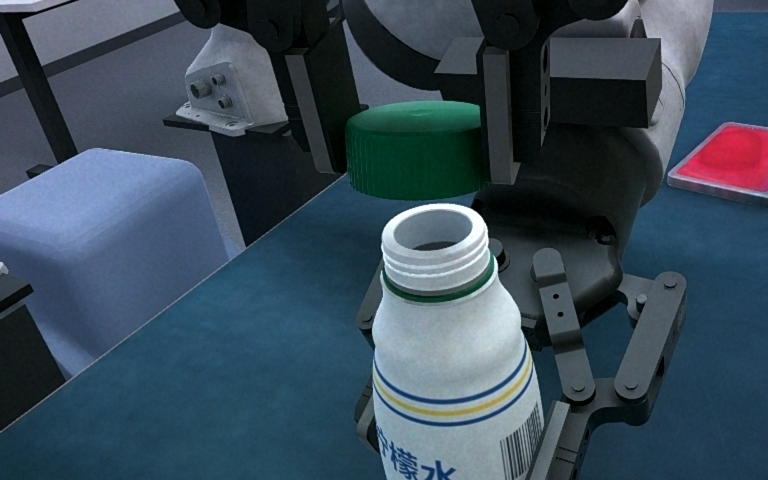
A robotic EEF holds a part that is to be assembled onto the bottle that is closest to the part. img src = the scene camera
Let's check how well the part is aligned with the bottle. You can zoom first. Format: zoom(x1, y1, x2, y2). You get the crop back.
zoom(270, 0, 660, 390)
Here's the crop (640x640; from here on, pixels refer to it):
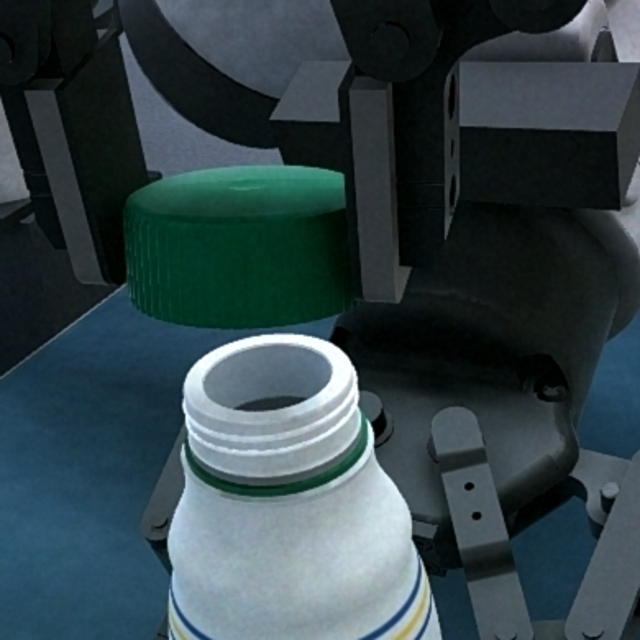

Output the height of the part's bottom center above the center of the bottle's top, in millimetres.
29.4

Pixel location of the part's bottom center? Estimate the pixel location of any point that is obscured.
(250, 288)

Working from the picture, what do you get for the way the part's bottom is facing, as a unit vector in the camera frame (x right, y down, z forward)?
[0.06, 0.92, 0.39]

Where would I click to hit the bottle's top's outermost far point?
(261, 334)

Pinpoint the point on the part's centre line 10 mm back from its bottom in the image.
(248, 231)

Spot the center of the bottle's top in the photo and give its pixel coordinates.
(266, 375)

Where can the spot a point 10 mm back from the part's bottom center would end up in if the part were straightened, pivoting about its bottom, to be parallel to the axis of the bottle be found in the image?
(243, 234)

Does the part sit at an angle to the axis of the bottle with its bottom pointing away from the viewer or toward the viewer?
toward

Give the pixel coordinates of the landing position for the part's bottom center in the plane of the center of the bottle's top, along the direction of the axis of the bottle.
(270, 430)

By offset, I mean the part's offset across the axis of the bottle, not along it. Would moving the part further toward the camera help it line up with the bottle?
No

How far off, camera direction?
19.8 mm too close to the camera.

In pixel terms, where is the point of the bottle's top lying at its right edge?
(353, 363)

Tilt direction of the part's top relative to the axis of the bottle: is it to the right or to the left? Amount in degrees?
5.3 degrees right

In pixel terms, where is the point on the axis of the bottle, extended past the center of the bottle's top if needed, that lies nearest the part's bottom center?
(248, 241)
